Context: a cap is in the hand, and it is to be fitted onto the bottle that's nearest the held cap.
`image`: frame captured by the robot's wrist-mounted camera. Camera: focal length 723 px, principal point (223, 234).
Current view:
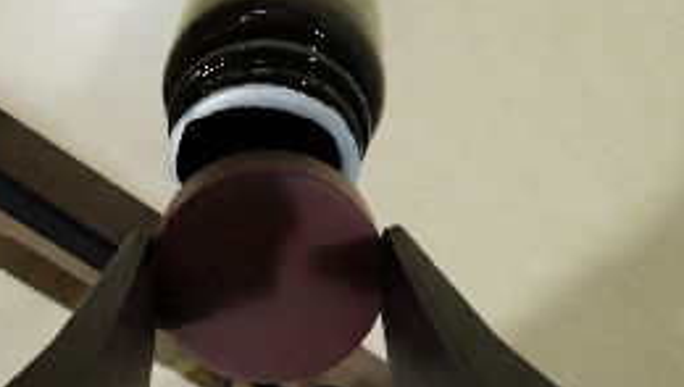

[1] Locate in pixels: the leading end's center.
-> (267, 257)
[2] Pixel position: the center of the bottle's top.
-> (261, 169)
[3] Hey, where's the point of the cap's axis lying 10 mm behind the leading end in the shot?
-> (267, 280)
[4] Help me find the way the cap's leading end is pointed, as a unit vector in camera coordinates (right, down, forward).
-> [0.05, -0.36, 0.93]
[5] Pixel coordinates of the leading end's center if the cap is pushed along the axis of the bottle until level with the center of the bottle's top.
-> (272, 207)
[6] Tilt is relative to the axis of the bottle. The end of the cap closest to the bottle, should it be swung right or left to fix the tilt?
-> It should be swung right.
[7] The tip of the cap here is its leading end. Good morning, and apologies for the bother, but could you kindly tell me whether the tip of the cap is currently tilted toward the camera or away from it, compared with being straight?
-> Away
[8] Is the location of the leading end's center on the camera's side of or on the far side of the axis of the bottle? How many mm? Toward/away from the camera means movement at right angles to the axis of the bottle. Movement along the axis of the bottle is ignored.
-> 9.0 mm to the far side
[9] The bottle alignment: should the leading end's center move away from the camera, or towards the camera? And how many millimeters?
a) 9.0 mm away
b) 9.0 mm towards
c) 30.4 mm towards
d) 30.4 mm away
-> b
